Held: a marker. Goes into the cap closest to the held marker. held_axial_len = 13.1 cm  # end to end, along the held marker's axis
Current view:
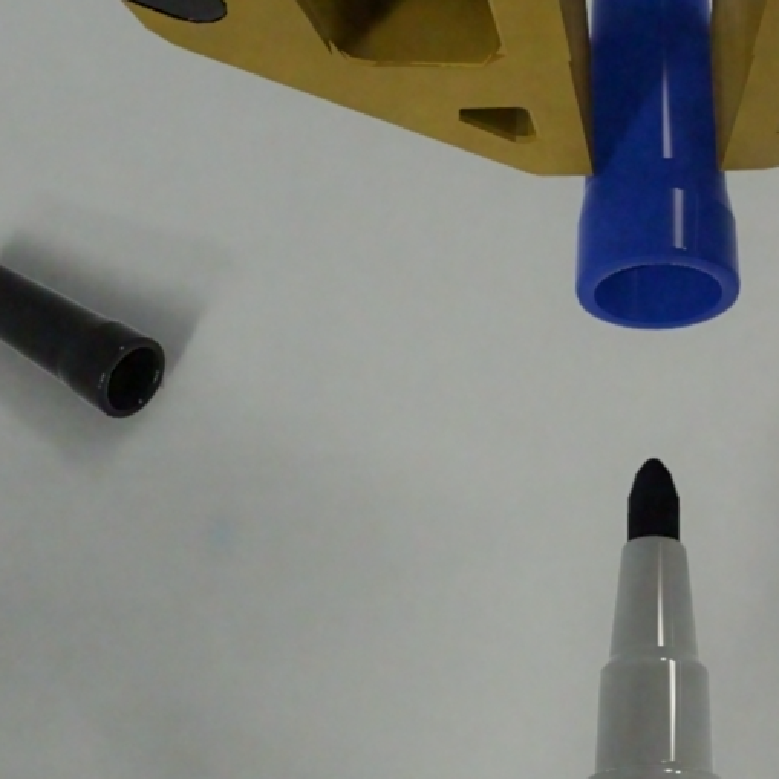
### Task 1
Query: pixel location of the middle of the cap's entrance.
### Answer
(658, 296)
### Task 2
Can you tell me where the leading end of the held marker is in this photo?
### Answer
(653, 460)
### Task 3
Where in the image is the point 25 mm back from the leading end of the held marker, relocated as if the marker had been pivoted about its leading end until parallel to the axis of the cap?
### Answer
(660, 741)
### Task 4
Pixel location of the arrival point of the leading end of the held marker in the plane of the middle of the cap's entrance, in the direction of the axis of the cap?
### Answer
(650, 337)
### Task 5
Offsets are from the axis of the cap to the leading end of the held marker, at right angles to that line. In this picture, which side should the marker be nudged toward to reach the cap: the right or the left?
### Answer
It should be nudged toward the right.
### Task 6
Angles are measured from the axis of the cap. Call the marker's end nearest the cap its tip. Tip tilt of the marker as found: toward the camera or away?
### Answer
As found, the tip is tilted 9° away from the camera.
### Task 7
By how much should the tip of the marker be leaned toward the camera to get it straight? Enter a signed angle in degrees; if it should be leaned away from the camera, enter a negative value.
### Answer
9°
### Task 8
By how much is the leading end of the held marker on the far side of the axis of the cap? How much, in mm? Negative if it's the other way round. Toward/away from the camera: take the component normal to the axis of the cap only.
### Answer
8.2
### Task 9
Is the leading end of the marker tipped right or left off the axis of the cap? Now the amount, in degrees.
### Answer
right, 1°
